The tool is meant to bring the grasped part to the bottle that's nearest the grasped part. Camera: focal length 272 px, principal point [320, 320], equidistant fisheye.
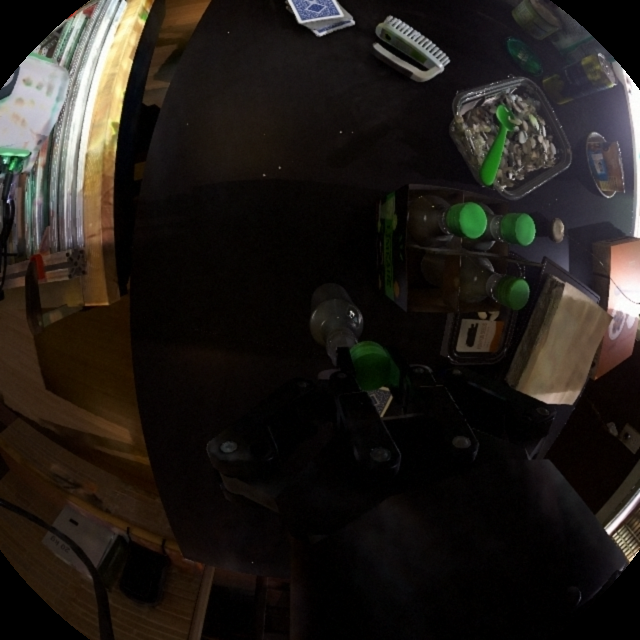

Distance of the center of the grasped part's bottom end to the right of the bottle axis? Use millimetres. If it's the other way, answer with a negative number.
13
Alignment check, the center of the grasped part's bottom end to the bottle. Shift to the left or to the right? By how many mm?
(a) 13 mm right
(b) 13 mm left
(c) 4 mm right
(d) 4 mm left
b
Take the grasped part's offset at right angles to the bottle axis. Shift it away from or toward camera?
Away
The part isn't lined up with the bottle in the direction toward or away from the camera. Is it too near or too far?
Too near
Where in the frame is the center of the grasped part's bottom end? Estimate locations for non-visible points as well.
[366, 359]
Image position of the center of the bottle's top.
[345, 356]
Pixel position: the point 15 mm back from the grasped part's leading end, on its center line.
[370, 370]
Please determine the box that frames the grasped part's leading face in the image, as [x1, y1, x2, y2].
[346, 340, 385, 376]
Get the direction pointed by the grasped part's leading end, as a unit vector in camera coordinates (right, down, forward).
[-0.02, -0.31, 0.95]
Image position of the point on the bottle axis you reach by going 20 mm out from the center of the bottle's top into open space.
[348, 370]
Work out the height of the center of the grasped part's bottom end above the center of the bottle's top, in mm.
22 mm
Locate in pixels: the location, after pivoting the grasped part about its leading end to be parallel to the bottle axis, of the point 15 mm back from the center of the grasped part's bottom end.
[370, 371]
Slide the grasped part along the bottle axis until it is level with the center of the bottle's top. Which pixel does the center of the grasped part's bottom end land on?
[360, 345]
